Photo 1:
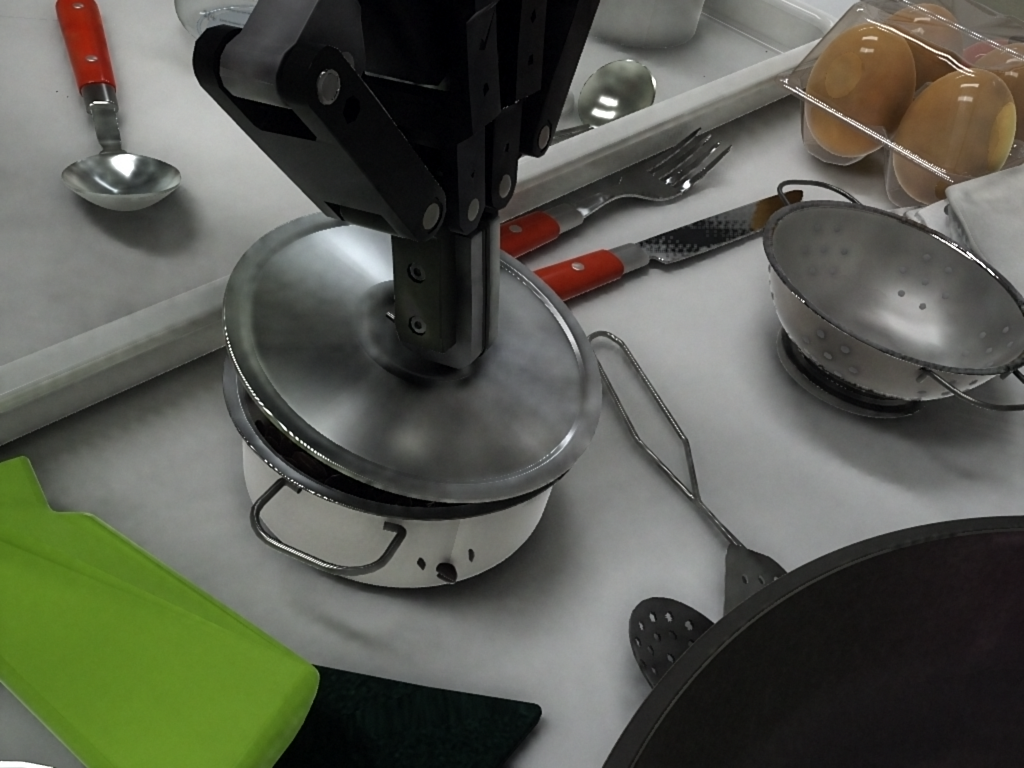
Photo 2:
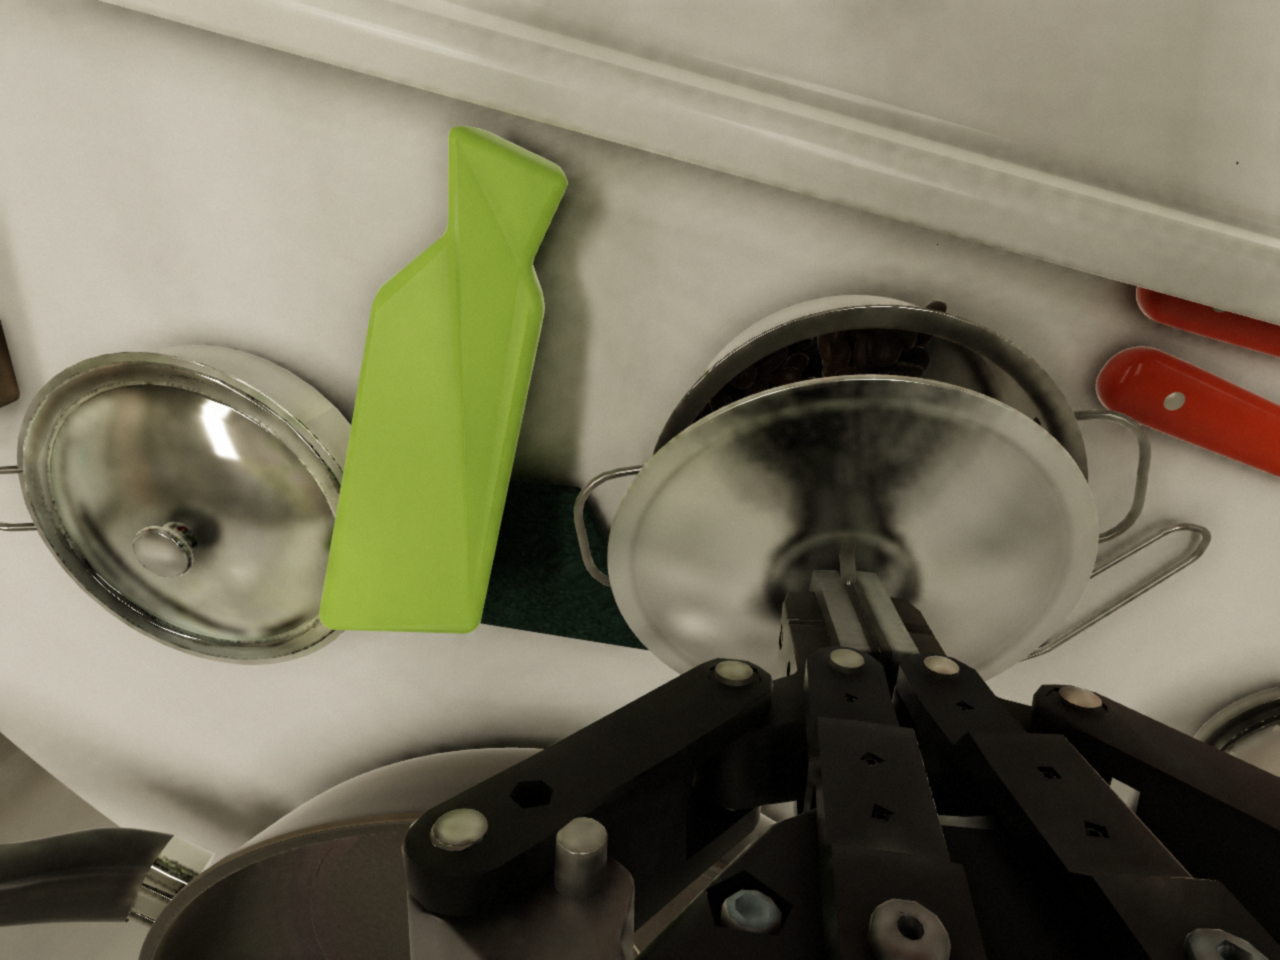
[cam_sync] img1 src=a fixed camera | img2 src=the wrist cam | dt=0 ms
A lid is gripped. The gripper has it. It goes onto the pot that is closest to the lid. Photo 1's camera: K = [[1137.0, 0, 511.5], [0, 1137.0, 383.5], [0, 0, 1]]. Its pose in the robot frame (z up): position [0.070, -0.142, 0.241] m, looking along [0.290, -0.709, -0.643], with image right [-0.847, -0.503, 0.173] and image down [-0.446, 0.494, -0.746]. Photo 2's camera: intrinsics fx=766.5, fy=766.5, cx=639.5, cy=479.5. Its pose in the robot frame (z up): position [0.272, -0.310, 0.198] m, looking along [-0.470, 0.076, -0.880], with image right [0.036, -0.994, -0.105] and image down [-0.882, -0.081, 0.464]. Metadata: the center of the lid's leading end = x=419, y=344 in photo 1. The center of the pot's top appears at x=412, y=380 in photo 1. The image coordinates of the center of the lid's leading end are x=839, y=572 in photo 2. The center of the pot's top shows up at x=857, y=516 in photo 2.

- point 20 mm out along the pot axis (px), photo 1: x=421, y=323
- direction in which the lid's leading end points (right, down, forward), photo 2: [0.09, -0.63, 0.77]
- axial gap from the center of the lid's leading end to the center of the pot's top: 18.3 mm
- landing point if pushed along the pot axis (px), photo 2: x=829, y=528
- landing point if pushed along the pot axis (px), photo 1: x=411, y=397

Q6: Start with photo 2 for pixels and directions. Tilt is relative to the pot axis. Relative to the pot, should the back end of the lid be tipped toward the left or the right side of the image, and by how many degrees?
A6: Toward the right side, 3 degrees

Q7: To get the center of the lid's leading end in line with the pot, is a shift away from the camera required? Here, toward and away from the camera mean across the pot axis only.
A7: no

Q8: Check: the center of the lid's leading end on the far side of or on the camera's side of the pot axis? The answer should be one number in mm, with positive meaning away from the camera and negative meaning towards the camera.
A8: +1.4

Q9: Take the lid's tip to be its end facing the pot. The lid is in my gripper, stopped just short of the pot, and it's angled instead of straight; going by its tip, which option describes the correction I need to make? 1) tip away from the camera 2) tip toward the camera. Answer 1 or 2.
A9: 1

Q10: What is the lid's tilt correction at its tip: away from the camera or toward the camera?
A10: The tip needs 11° away from the camera.
